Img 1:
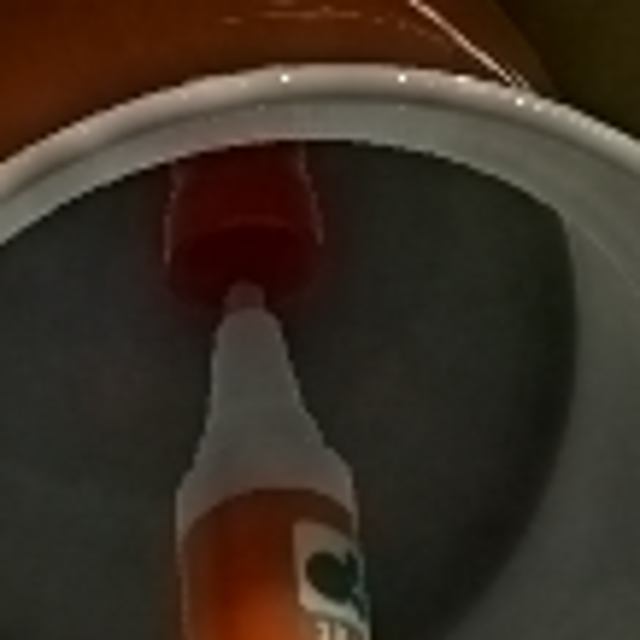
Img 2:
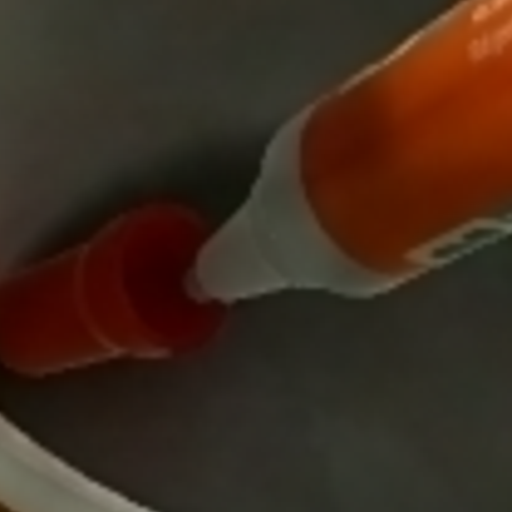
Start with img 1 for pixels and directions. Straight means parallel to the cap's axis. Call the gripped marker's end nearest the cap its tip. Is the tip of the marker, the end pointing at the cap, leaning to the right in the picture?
No
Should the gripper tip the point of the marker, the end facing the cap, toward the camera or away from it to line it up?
Toward the camera
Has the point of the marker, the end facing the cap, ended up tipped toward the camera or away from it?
Away from it
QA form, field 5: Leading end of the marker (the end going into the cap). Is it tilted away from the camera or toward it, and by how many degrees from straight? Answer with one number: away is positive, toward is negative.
10°
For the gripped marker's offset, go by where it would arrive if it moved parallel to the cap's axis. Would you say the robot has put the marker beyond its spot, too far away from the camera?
Yes
